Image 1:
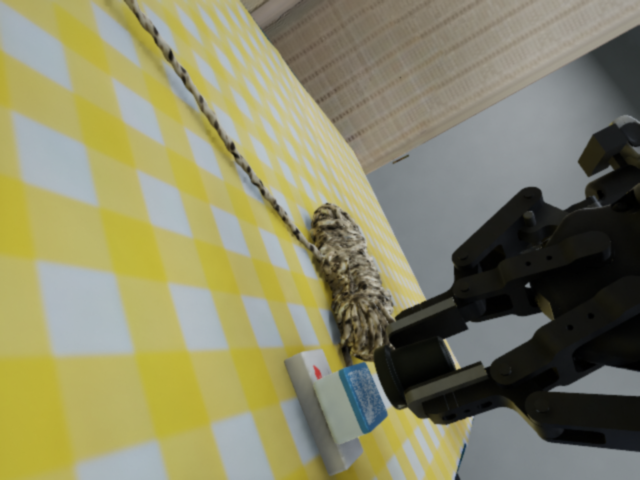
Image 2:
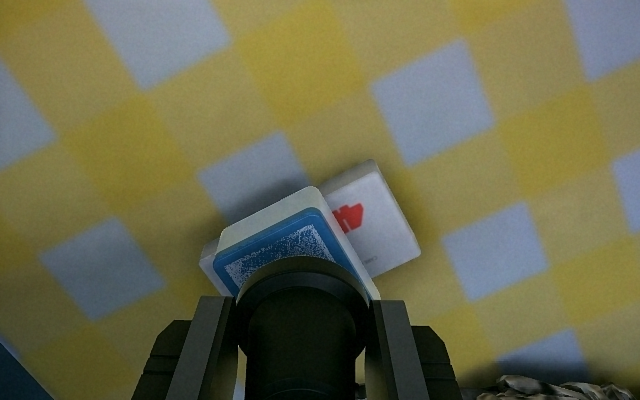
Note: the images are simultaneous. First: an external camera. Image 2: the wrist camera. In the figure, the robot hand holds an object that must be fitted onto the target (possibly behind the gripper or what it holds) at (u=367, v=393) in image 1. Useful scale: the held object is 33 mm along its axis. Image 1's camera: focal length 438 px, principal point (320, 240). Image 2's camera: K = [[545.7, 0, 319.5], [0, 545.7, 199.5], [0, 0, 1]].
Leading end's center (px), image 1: (386, 379)
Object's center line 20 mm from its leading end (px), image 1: (423, 364)
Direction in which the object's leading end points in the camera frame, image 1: [-0.88, 0.42, 0.23]
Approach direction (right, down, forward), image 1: [-0.86, 0.46, 0.24]
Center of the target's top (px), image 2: (303, 299)
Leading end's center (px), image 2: (302, 309)
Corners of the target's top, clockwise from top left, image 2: (206, 263), (316, 207), (392, 333), (291, 378)
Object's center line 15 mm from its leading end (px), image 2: (301, 354)
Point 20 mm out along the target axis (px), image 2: (303, 350)
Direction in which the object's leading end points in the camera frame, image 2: [-0.01, -0.45, 0.89]
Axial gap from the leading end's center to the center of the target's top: 13.3 mm
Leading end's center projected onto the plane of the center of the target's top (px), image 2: (302, 278)
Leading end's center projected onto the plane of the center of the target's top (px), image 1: (362, 389)

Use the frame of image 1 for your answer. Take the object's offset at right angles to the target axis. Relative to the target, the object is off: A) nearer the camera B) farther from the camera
A

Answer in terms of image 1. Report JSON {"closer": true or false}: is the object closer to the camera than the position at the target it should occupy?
{"closer": true}

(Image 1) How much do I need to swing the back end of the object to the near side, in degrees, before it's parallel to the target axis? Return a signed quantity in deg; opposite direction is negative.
+1.2

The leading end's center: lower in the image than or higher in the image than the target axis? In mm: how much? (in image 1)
2.8 mm higher

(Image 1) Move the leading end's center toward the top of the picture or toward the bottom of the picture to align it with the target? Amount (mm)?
2.8 mm down

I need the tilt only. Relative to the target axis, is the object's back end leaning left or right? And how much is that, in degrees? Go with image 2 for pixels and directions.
1.3° left

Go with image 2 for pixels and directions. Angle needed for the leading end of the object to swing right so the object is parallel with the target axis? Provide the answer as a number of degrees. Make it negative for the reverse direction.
-1.3
